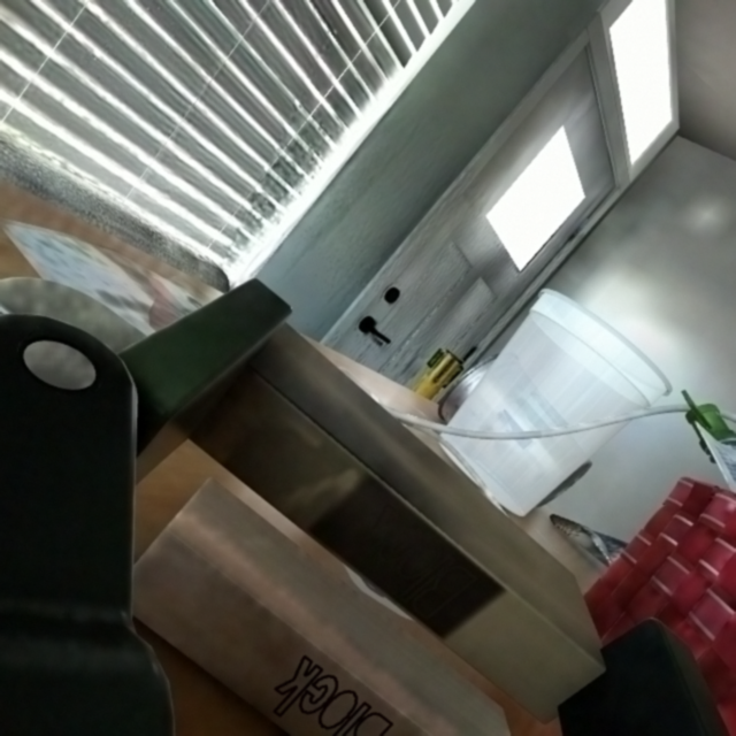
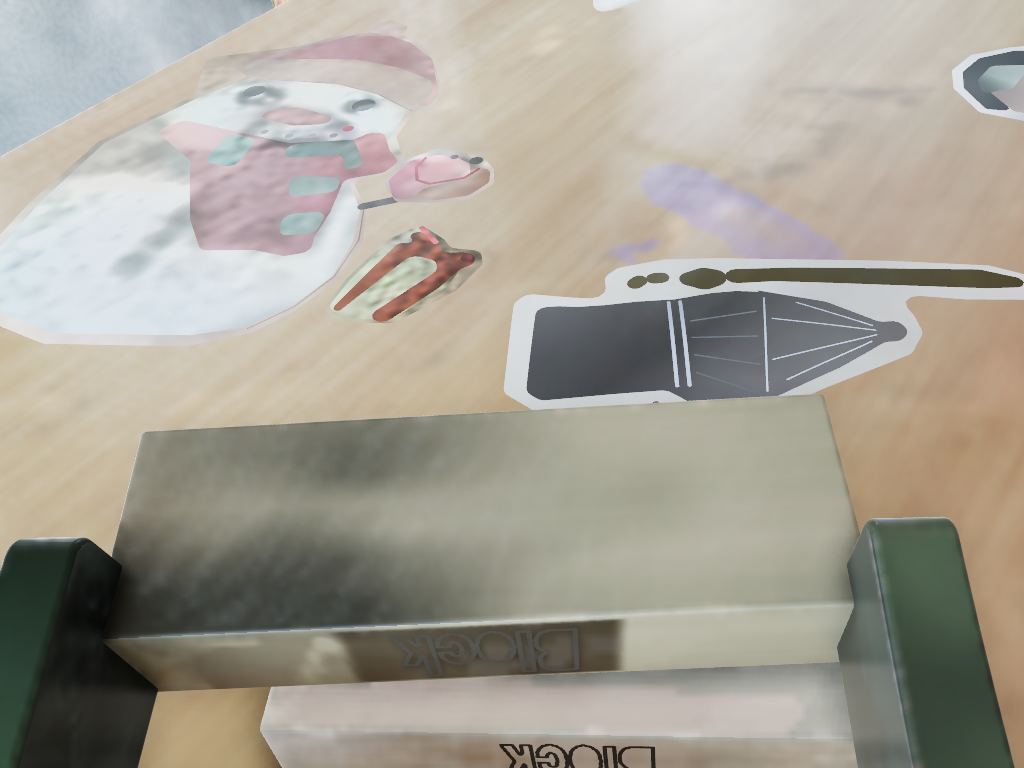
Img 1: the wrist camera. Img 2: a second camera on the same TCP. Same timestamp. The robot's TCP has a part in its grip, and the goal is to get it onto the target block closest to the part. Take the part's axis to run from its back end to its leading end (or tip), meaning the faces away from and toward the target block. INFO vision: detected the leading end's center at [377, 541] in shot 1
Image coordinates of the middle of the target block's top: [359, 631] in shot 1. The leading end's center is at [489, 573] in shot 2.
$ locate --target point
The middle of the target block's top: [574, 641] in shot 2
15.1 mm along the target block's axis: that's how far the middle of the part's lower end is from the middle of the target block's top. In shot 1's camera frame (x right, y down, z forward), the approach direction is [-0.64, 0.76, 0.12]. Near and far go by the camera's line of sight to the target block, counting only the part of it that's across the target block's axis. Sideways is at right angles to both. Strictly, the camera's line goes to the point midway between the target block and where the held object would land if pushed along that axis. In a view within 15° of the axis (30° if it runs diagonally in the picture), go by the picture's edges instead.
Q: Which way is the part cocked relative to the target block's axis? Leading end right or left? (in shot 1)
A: left
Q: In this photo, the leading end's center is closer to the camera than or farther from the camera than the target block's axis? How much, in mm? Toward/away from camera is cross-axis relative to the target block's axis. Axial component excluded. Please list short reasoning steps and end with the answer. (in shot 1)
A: Shot 1: leading end at [377, 541], target block at [359, 631]
Shot 2: leading end at [489, 573], target block at [574, 641]
Let g be the gap along the axis, d the offset away from shot 1's camera, and s the offset to the right in shot 1
s ≈ -7.8 mm
In shot 1 it looks 12.0 mm out along the axis: 0.9 g + 0.43 d + 0.02 s = 12.0
In shot 2 it looks 8.5 mm out along the axis: 0.53 g + 0.76 d - 0.38 s = 8.5
Solving: g = 15.0 mm, d = -3.2 mm
Answer: closer, 3.2 mm
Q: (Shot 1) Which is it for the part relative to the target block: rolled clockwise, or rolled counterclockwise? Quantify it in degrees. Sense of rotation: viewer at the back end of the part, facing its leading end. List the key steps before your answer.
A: Across its leading end, its midline runs from [205, 398] to [530, 666]
Matched to the target block, that would run from [211, 392] to [533, 680]
So it's rolled about 5° counterclockwise
Answer: counterclockwise, 5°
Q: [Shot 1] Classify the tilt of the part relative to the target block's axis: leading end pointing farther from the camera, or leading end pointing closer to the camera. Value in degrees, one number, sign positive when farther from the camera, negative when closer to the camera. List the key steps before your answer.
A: Leading end at [377, 541]
10 mm back along its center line: [418, 504]
If it were straight, that would be at [416, 498]
The difference has a component of 2.0 px closer to the camera
At about 1.43 px/mm, that's 2.0 / 1.43 = 1.4 mm
Its back end leans asin(1.4 / 10) = 8° that way, so its leading end points farther from the camera
Answer: 8
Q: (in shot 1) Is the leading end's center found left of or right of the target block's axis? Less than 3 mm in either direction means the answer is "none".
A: left
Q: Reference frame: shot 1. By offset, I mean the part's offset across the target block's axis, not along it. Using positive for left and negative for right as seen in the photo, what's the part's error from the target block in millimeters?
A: +7.8 mm
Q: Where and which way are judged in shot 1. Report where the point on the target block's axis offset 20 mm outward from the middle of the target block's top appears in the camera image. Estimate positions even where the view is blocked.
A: [434, 549]
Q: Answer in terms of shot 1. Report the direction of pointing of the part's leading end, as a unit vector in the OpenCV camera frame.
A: [-0.67, 0.69, 0.28]
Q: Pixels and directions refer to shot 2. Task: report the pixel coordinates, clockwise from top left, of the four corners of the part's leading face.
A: [184, 496], [802, 463], [848, 663], [143, 694]
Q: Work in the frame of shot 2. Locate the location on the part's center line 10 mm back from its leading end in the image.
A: [481, 531]
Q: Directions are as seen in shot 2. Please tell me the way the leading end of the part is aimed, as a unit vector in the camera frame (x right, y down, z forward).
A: [0.07, 0.60, 0.80]
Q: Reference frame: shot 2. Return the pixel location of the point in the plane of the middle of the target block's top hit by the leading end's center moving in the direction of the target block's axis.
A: [505, 645]
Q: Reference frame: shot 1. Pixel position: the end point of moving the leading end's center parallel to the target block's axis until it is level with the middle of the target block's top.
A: [321, 603]
